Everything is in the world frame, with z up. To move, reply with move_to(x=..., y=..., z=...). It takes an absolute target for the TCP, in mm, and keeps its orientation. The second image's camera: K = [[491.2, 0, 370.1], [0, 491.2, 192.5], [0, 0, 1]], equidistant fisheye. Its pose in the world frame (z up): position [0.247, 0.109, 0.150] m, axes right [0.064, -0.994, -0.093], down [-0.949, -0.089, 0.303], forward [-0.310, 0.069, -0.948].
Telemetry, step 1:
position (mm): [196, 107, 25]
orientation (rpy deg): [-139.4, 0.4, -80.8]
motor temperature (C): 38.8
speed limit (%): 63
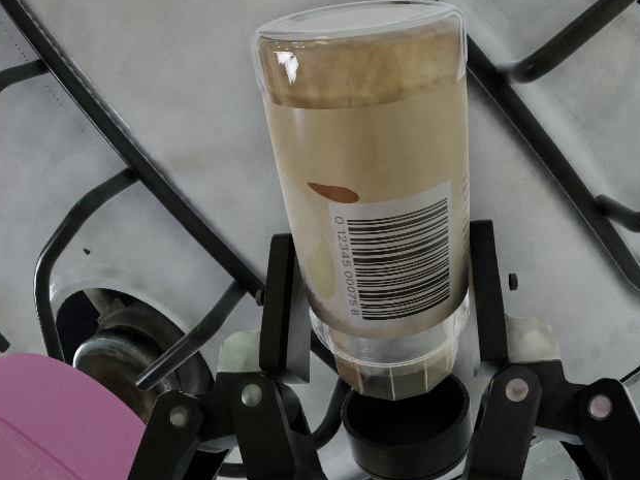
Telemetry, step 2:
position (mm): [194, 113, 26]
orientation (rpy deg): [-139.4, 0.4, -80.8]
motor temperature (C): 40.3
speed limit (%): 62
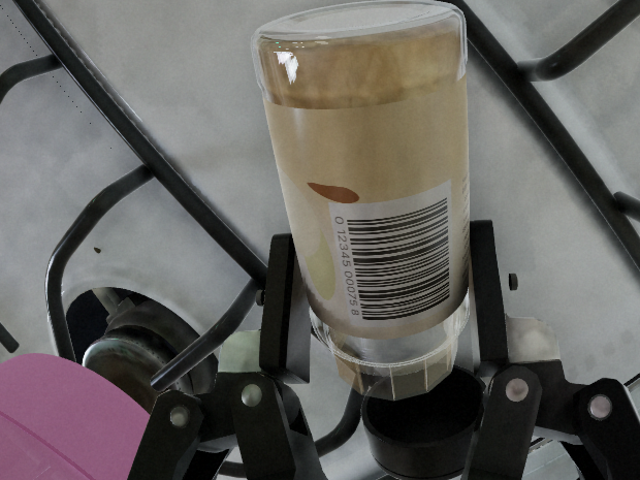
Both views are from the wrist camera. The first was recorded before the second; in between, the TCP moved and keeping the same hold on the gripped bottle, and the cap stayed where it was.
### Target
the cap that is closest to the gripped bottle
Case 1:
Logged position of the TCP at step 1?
[196, 107, 25]

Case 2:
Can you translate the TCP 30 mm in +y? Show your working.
Now at [194, 113, 26]
Move by [0, 30, 0]
x: 194 + 0 = 194
y: 113 + 30 = 143
z: 26 + 0 = 26
So: move_to(x=194, y=143, z=26)

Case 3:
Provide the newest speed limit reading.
62%
